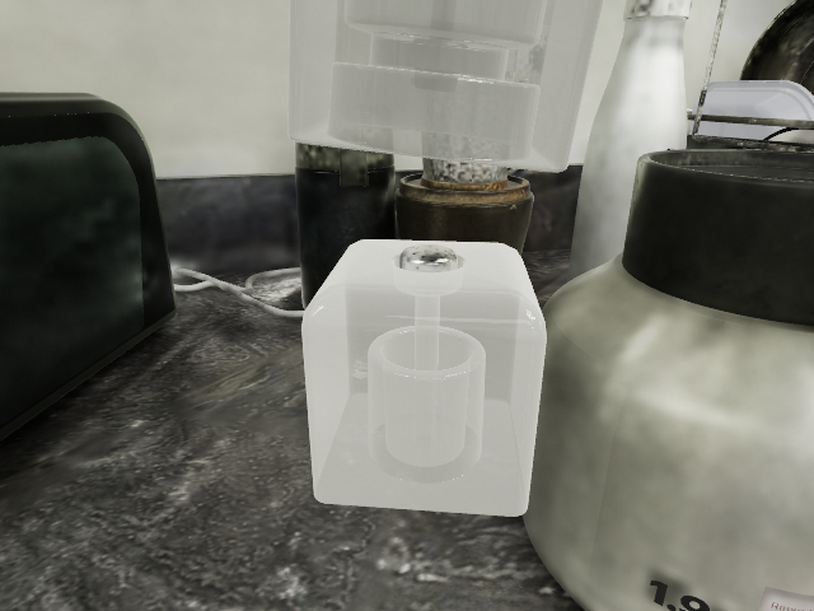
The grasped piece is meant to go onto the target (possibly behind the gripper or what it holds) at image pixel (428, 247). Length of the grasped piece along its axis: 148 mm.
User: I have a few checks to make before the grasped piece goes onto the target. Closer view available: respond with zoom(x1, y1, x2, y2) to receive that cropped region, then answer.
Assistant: zoom(210, 0, 650, 440)
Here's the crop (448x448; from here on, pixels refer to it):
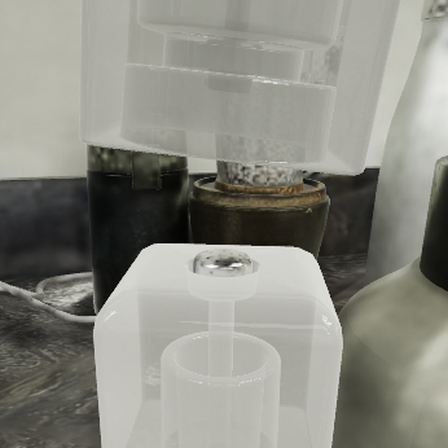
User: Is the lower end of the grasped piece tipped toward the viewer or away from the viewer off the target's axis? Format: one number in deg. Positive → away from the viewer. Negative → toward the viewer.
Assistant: 1.2
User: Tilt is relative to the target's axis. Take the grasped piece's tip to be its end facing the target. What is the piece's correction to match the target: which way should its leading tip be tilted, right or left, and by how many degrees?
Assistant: Right, 5.8 degrees
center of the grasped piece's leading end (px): (222, 144)
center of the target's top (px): (222, 251)
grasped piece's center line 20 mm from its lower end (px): (235, 32)
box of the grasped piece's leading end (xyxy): [73, 121, 367, 178]
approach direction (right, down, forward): [0.00, 0.93, 0.38]
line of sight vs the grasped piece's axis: 83.6°
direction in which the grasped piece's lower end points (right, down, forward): [-0.11, 0.91, 0.40]
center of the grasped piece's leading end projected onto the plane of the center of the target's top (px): (220, 252)
